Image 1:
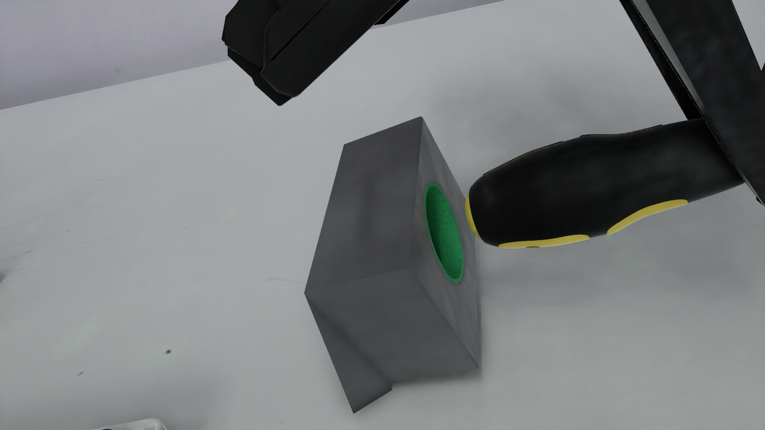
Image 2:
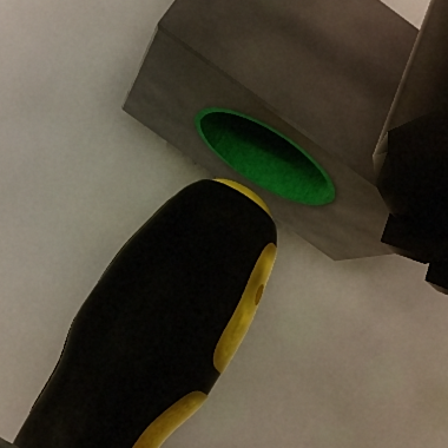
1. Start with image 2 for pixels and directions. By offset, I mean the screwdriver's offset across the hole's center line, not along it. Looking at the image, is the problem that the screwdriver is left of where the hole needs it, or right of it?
It's right of it.
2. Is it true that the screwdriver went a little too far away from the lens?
No
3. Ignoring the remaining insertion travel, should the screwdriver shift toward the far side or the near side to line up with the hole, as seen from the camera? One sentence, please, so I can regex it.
It should shift toward the far side.
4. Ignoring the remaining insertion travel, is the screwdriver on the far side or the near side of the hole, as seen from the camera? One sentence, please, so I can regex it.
It is on the near side.
